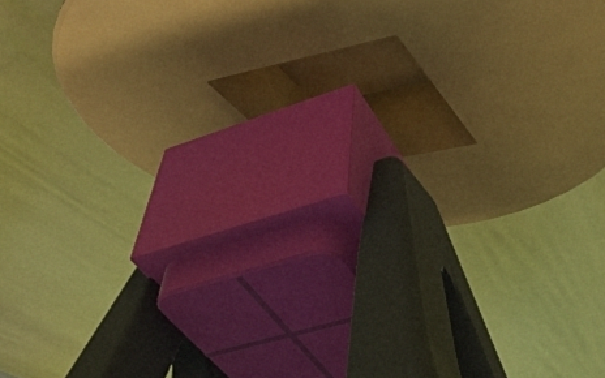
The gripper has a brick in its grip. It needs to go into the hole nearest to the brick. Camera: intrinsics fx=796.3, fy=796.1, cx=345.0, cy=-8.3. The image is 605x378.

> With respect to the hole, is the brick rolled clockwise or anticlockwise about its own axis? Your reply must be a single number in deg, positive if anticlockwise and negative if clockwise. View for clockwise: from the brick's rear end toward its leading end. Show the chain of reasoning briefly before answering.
Across its leading end, its midline runs from (219, 214) to (402, 157)
Matched to the hole, that would run from (219, 214) to (403, 158)
So it's rolled about 0°
Answer: 0

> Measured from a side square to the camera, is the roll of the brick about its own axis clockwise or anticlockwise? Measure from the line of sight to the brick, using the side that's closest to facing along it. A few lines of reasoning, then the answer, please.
Across its leading end, its midline runs from (219, 214) to (402, 157)
Square to the camera, that would run from (203, 175) to (410, 198)
So it's rolled about 33° anticlockwise
Answer: Anticlockwise

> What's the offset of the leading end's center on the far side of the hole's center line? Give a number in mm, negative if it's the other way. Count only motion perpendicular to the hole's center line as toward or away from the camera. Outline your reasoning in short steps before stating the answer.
Leading end at (307, 187), hole at (346, 113)
Gap along the axis ≈ 12.3 mm
Pushed straight in, it lands at (315, 117)
Its miss has a component of 6.7 px further from the camera
Scale that way ≈ 3.19 px/mm
Offset = 6.7 / 3.19 = 2.1 mm
Answer: 2.1

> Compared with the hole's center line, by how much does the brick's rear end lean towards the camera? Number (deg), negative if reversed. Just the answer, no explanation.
15

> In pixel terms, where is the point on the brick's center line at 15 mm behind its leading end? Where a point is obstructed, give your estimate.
(297, 271)

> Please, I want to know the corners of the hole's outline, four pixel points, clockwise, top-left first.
(205, 81), (396, 34), (478, 143), (308, 173)

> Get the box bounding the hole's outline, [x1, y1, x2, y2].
[205, 34, 478, 173]

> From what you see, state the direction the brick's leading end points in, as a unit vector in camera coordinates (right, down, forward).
[0.05, -0.57, 0.82]

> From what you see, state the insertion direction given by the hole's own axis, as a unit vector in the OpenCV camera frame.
[0.07, -0.77, 0.64]

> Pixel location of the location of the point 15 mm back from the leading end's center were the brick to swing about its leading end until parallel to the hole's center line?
(296, 285)

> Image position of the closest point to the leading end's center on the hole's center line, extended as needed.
(340, 184)
